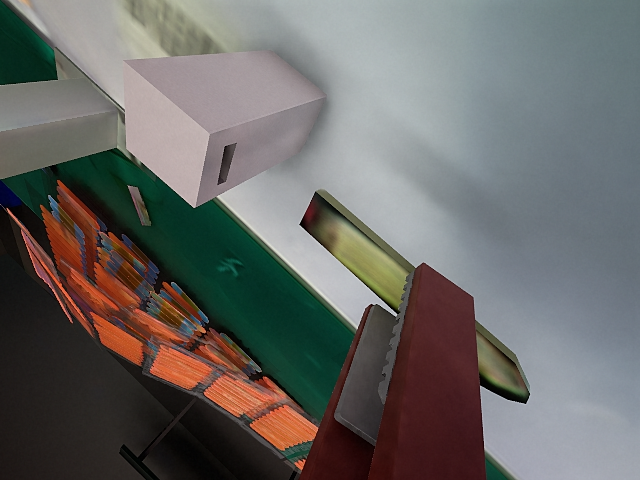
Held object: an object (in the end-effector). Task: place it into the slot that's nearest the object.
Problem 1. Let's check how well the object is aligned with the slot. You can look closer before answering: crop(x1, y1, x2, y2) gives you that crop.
crop(170, 40, 440, 310)
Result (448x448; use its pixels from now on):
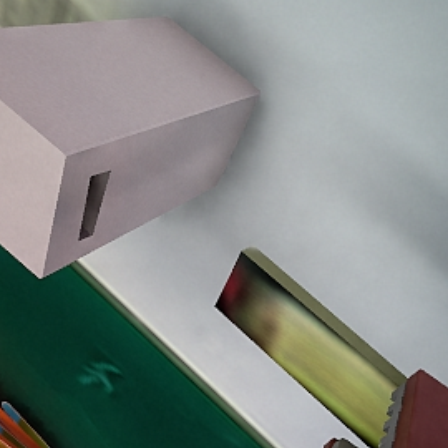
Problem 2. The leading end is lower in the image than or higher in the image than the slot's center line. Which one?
Higher
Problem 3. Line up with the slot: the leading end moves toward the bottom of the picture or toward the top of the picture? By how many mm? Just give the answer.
Down, 8.2 mm
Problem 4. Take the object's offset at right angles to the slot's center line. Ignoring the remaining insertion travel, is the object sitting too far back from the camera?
No.
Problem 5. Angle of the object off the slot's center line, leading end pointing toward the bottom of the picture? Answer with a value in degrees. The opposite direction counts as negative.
-1
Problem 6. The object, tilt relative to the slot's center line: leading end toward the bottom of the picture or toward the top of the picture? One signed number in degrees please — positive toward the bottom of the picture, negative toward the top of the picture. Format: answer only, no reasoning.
-1
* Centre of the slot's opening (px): (91, 208)
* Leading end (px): (229, 276)
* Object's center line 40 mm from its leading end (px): (373, 402)
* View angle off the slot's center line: 64 degrees
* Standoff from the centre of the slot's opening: 34.6 mm
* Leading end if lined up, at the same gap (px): (207, 306)
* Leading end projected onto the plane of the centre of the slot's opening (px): (110, 175)
